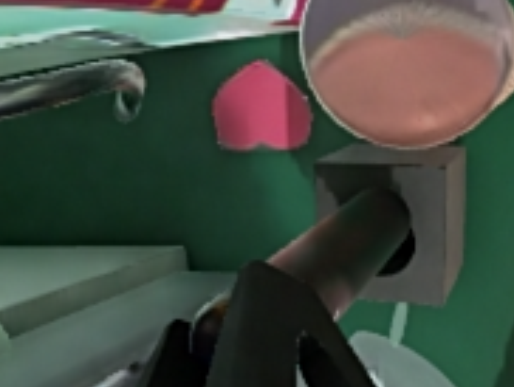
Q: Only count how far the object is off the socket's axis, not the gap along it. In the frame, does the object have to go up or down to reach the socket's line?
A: It has to go down in the frame.
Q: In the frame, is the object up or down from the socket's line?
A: It's up from the line in the frame.
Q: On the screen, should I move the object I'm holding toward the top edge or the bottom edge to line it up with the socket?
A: bottom
